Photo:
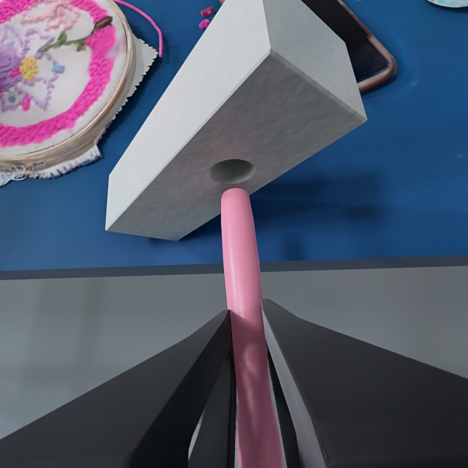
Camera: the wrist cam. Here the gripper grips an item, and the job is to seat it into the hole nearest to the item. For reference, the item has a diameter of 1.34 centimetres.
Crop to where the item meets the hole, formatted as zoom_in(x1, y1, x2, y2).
zoom_in(110, 140, 320, 350)
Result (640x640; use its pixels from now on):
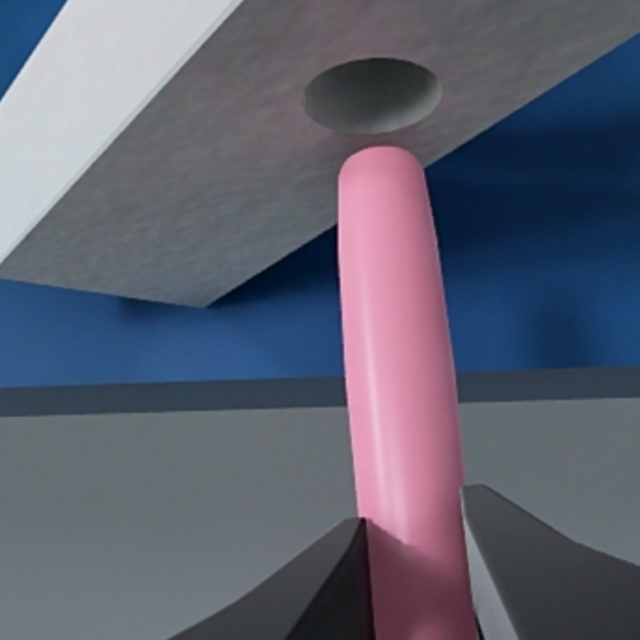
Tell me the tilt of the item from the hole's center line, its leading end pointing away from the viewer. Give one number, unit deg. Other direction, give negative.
5
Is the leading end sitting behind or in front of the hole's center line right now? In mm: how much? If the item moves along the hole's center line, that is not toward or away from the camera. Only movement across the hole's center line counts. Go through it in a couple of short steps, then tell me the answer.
Leading end at (380, 167), hole at (372, 98)
Gap along the axis ≈ 4.1 mm
Pushed straight in, it lands at (377, 141)
Its miss has a component of 43.2 px away from the viewer
Scale that way ≈ 3.81 px/mm
Offset = 43.2 / 3.81 = 11.3 mm
=> Behind, 11.3 mm
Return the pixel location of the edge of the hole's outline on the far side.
(375, 133)
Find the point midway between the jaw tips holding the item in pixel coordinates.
(419, 553)
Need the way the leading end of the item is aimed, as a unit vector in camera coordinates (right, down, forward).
[-0.08, -0.91, 0.41]
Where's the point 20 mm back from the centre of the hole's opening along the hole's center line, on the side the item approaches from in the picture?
(385, 242)
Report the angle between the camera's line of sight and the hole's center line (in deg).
58°
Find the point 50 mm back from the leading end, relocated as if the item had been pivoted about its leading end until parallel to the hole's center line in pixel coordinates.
(414, 540)
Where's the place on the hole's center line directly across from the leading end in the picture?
(374, 126)
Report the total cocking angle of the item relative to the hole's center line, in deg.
5°
